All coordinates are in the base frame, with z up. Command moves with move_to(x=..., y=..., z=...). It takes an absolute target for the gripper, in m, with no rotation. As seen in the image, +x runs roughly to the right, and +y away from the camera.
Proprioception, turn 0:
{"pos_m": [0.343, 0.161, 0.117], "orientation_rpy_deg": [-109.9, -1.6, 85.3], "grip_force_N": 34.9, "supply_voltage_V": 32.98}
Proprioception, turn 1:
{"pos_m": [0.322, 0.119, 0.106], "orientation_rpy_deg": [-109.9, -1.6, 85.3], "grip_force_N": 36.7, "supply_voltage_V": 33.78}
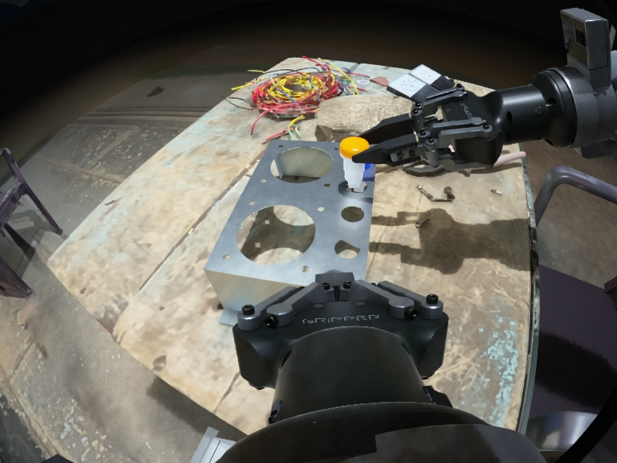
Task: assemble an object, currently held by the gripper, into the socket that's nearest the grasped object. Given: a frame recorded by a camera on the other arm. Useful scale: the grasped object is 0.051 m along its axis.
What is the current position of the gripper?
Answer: [0.322, 0.119, 0.106]
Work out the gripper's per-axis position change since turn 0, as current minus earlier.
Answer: [-0.021, -0.042, -0.011]
